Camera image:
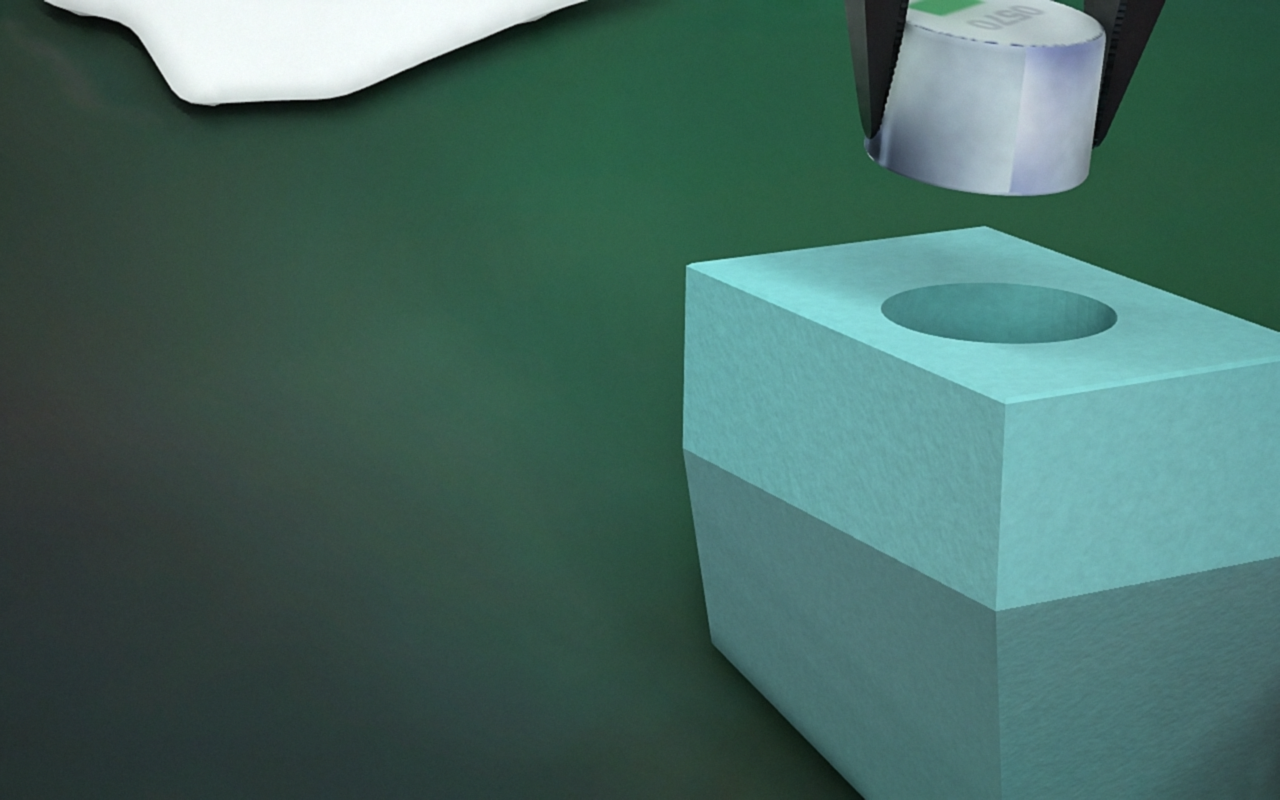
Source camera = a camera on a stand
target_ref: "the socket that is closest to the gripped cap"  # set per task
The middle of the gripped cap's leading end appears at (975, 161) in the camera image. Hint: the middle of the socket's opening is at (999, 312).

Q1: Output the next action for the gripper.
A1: Swing the gripped cap's rear end 5 degrees left and 4 degrees away from the camera, pivoting on its leading end. Move the gripped cap 4 mm right and 8 mm away from the camera. Then push it straight in.
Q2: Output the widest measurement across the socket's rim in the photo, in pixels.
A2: 236
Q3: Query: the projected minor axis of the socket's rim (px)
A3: 60
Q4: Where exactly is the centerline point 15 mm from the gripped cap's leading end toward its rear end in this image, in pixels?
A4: (990, 59)
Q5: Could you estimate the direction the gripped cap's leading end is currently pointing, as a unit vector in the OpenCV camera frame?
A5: [-0.10, 0.93, 0.36]
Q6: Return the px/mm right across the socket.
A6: 6.8
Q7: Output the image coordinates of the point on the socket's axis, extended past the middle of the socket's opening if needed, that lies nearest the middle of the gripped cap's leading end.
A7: (1006, 149)
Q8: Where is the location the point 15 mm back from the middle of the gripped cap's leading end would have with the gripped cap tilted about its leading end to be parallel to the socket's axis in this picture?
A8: (980, 57)
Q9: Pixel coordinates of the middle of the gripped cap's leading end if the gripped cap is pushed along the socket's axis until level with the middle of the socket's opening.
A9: (968, 325)
